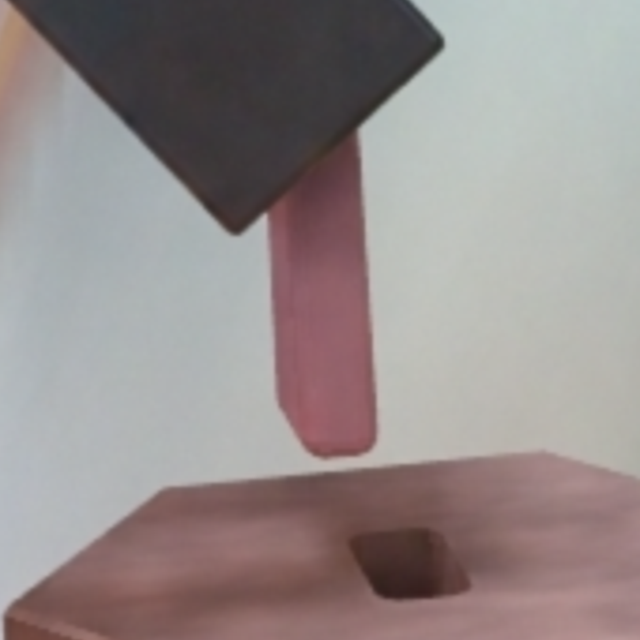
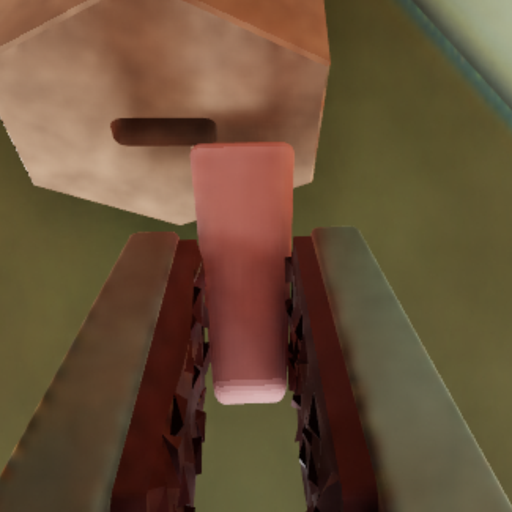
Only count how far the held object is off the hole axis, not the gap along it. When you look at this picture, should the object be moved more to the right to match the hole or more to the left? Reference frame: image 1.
right
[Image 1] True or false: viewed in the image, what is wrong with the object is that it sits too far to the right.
False
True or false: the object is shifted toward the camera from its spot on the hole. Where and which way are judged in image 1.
False
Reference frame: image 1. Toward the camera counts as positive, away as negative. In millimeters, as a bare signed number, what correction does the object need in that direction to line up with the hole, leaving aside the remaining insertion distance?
10.3
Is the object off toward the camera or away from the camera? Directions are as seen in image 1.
away from the camera
